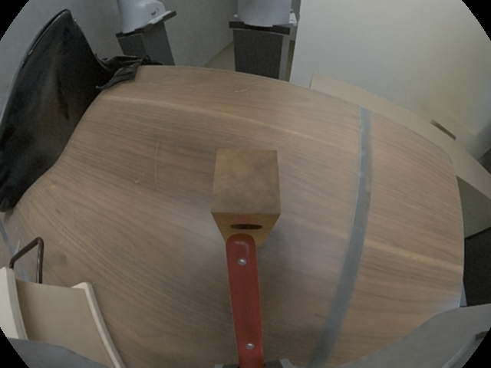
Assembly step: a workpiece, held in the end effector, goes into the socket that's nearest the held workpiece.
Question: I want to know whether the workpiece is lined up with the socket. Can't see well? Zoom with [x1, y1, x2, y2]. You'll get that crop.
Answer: [160, 200, 320, 360]
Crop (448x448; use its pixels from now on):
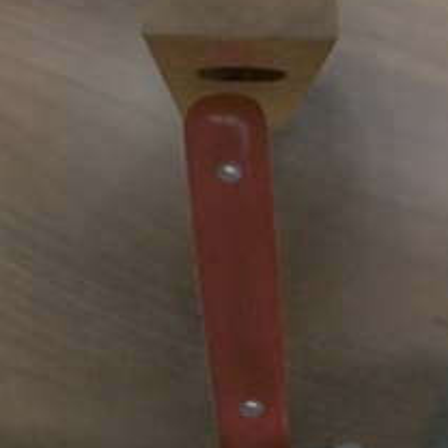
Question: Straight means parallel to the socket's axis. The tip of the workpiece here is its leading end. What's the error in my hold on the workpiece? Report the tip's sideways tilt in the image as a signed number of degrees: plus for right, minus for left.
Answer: -6°
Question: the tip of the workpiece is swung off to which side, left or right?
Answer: left
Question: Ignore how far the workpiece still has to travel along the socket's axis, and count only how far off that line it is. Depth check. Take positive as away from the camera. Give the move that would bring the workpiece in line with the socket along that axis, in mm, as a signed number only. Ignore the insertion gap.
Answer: -5.8
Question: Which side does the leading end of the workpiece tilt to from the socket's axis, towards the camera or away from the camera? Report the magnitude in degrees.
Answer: towards, 1°
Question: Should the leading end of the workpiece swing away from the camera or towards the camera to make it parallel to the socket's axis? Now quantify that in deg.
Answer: away, 1°
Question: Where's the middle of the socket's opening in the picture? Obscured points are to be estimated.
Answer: (241,74)
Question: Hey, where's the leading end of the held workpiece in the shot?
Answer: (222,93)
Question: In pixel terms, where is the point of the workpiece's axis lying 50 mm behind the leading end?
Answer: (242,332)
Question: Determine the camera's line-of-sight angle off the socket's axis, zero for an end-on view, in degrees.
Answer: 76°
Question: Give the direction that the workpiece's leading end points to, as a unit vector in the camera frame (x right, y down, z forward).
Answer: [-0.08, -0.90, 0.43]
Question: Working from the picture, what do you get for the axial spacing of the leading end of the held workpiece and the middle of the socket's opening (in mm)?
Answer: 2.7 mm
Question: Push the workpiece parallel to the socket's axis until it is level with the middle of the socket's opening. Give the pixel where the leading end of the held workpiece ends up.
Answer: (223,81)
